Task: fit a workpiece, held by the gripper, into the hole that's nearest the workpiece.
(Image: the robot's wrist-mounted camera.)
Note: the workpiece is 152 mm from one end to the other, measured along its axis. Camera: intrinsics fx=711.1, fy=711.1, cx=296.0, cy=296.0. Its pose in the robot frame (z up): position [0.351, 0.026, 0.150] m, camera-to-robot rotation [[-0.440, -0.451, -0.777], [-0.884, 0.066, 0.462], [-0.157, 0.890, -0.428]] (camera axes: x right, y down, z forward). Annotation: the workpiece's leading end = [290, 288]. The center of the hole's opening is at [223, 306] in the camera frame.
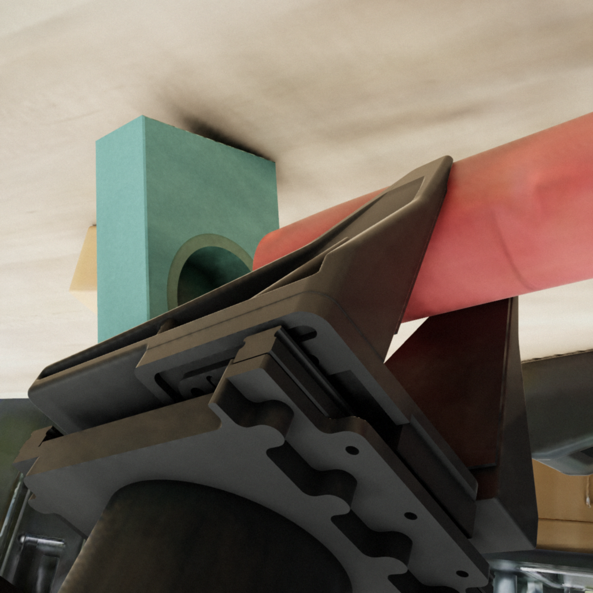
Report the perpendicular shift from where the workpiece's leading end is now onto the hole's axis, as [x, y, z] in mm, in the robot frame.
[-1.6, -0.4, -0.6]

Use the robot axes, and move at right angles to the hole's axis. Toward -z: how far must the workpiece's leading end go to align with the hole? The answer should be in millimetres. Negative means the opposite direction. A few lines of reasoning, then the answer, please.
Move toward the bottom of the picture ≈ 0.5 mm, along [-0.55, -0.14, 0.82]
Move away from the viewer ≈ 1.7 mm, along [-0.79, -0.21, -0.57]
z: 0.5 × 0.82 + 1.7 × -0.57 = -0.6 mm
Final answer: 0.6

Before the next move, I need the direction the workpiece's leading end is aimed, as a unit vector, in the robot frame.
[-0.23, 0.97, 0.06]

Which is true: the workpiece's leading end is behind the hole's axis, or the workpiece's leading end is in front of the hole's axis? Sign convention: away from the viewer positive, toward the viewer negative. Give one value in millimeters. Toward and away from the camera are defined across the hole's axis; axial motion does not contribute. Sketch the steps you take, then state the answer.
Leading end at [290, 288], hole at [223, 306]
Gap along the axis ≈ 34.2 mm
Pushed straight in, it lands at [219, 306]
Its miss has a component of 3.5 px toward the viewer
Scale that way ≈ 2.02 px/mm
Offset = 3.5 / 2.02 = 1.7 mm
Final answer: -1.7

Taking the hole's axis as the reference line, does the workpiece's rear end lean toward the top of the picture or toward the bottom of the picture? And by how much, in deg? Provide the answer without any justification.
2° up

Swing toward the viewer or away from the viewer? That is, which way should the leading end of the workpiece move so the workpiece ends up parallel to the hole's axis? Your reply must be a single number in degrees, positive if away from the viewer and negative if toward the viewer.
3

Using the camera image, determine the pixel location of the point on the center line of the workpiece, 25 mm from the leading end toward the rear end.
[352, 269]

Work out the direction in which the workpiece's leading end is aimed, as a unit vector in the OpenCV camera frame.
[-0.77, 0.22, 0.60]

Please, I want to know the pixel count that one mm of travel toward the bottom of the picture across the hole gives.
2.8
